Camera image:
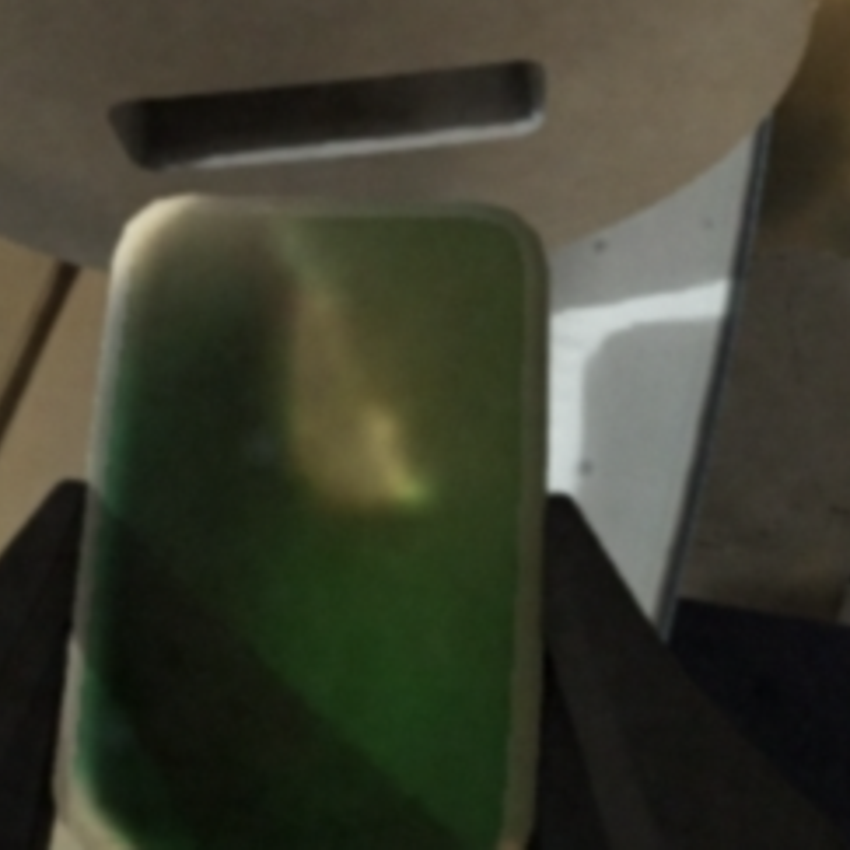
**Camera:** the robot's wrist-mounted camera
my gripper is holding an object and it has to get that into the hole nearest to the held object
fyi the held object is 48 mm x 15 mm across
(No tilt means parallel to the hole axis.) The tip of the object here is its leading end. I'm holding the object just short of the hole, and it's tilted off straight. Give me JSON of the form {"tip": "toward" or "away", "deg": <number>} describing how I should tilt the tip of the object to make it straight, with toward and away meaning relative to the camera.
{"tip": "away", "deg": 7}
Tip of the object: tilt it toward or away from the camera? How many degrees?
Away, 7°
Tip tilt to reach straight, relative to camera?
7° away from the camera.
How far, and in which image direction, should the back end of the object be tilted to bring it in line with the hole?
7° to the right
